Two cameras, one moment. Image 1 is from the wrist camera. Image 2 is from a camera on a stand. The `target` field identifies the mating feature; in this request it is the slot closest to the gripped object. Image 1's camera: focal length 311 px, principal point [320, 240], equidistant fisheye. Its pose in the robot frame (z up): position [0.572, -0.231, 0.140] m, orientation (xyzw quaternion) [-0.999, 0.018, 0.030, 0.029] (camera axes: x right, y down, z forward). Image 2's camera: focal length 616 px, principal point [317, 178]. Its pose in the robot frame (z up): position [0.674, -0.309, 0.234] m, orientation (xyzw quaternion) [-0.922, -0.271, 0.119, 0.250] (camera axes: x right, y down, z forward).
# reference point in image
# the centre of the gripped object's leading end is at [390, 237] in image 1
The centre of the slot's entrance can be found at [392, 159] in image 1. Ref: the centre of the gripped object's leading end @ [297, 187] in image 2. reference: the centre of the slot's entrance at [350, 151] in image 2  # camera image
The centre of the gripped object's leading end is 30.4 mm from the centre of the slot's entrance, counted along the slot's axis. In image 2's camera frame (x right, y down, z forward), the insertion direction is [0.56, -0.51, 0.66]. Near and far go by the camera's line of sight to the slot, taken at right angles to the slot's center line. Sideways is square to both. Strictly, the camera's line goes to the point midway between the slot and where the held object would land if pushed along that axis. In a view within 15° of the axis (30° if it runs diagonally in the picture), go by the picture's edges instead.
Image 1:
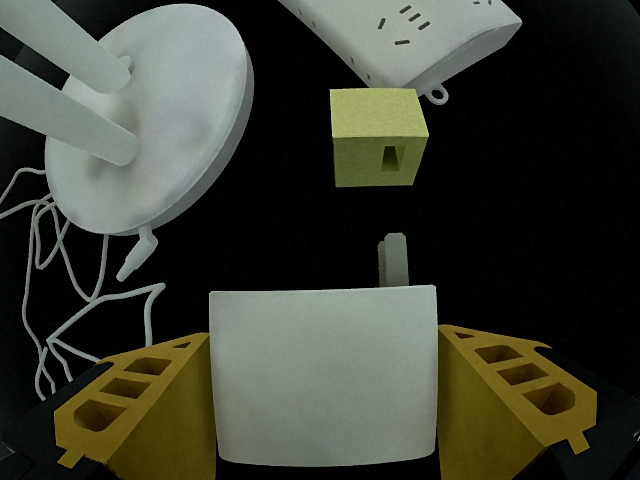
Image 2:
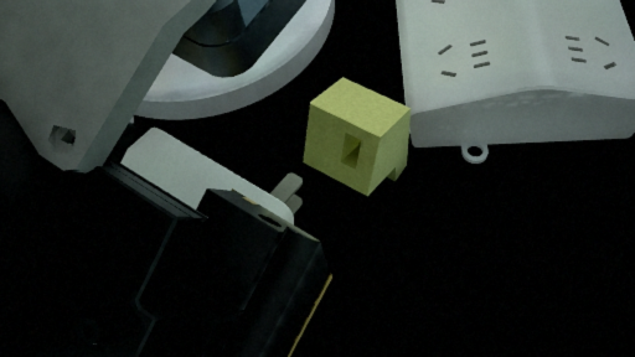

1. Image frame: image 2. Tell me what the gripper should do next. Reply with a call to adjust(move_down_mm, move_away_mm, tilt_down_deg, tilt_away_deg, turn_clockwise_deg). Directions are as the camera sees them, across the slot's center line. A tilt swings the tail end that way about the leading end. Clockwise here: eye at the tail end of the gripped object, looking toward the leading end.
adjust(3.7, -2.4, -6, -10, -3)
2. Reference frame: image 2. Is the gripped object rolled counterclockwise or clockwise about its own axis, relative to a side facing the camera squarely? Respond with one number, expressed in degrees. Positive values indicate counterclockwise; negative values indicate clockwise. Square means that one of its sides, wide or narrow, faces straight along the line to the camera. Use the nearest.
+23
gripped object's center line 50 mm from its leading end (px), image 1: [395, 394]
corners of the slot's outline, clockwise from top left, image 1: [384, 146], [405, 146], [399, 171], [380, 171]
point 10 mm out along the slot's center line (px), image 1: [396, 182]
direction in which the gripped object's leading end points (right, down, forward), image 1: [-0.03, -0.98, 0.19]
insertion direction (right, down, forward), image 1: [-0.01, -0.92, 0.39]
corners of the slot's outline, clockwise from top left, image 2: [345, 132], [361, 140], [355, 169], [340, 161]
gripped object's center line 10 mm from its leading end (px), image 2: [281, 205]
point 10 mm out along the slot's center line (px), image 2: [337, 163]
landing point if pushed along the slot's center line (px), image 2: [341, 147]
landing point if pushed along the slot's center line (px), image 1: [380, 160]
